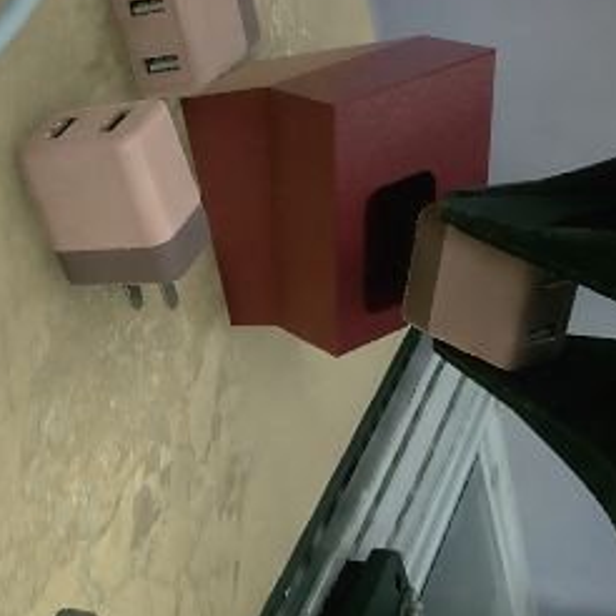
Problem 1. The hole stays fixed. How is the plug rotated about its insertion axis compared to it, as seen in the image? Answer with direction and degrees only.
clockwise 9 degrees
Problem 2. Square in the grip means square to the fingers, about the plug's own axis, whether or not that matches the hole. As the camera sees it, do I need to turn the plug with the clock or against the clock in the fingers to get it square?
against
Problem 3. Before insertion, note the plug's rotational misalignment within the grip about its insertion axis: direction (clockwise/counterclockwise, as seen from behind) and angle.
Clockwise, 10°
